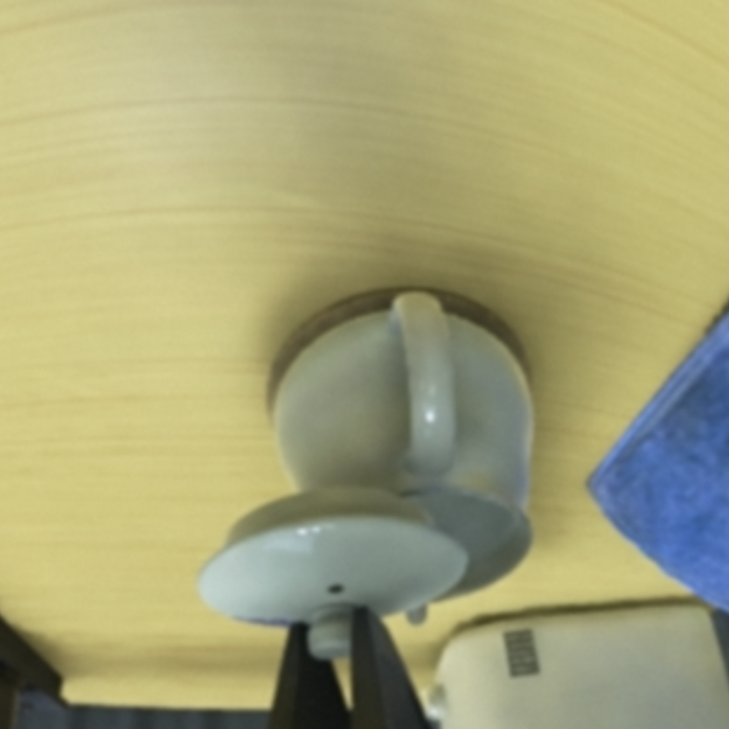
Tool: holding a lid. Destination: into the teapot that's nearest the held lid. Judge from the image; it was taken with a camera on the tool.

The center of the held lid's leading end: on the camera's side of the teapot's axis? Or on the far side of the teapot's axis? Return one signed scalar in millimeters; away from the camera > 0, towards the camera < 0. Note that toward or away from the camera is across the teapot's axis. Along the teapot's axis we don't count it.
-20.5
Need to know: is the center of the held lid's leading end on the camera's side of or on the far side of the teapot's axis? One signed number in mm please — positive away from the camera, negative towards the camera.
-20.5
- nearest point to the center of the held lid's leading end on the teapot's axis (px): [426, 571]
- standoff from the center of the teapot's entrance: 4.5 mm
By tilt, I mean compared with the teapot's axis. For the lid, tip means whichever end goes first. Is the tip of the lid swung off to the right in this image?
No.
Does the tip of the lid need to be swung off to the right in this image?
Yes.
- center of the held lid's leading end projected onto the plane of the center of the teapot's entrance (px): [328, 525]
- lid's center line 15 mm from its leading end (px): [334, 599]
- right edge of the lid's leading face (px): [433, 527]
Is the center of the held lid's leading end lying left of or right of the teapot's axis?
left
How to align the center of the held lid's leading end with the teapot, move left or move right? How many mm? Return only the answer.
24.3 mm right
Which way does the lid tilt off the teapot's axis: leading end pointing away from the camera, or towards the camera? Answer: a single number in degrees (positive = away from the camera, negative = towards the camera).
-7
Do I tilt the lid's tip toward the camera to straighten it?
No.
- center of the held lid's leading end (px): [328, 541]
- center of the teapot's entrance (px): [424, 557]
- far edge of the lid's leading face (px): [339, 579]
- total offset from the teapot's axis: 31.8 mm
